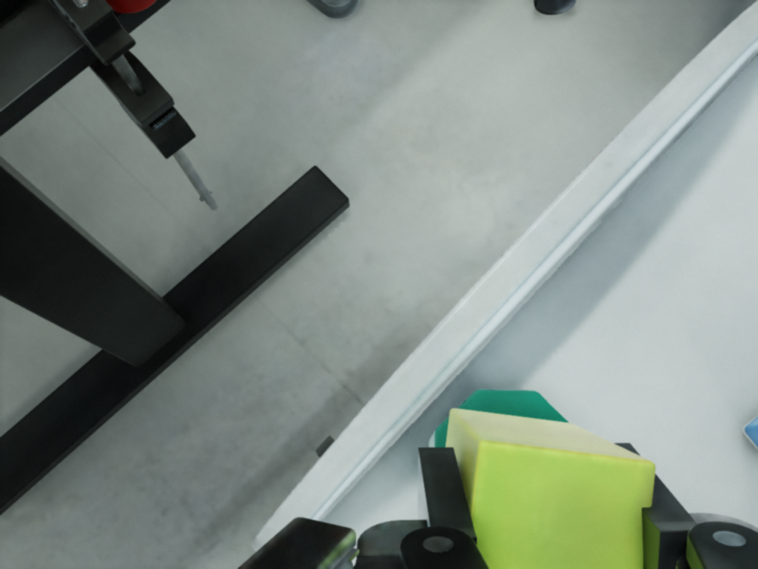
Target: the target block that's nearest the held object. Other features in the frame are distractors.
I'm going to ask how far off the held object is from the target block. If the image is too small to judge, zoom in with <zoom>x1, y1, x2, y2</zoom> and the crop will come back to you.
<zoom>290, 239, 620, 569</zoom>
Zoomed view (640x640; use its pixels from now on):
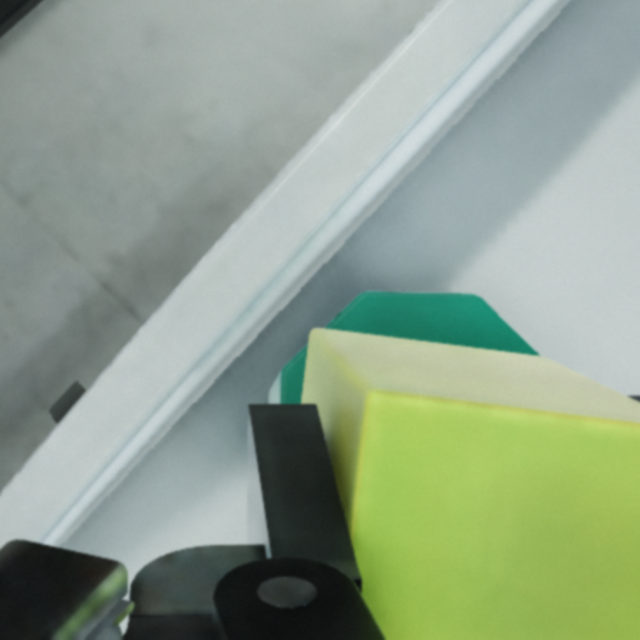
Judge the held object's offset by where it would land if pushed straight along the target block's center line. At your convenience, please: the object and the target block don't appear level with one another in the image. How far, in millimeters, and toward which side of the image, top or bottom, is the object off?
Toward the bottom, 3.9 mm
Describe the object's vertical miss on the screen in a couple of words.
Too far down
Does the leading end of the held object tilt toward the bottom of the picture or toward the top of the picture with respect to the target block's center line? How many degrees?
Up, 11 degrees
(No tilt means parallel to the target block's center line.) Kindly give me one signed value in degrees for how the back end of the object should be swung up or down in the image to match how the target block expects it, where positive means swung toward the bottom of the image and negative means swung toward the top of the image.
-11°
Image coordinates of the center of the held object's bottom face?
(415, 459)
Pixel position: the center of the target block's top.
(422, 433)
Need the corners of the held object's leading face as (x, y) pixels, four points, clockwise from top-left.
(309, 325), (549, 356), (522, 594), (280, 563)
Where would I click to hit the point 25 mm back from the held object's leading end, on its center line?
(450, 499)
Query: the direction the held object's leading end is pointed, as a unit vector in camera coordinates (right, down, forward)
[0.00, 0.06, 1.00]
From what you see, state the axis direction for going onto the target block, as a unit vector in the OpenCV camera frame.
[0.02, 0.25, 0.97]
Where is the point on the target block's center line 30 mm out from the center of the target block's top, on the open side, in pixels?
(457, 421)
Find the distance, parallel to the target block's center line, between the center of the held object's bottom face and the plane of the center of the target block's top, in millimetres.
Can't tell exactly from nearly end-on: probably 9 to 32 mm. A side view would settle it.
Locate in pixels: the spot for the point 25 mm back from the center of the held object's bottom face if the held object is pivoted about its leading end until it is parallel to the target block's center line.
(445, 452)
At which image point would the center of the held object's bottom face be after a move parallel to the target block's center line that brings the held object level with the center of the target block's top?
(399, 463)
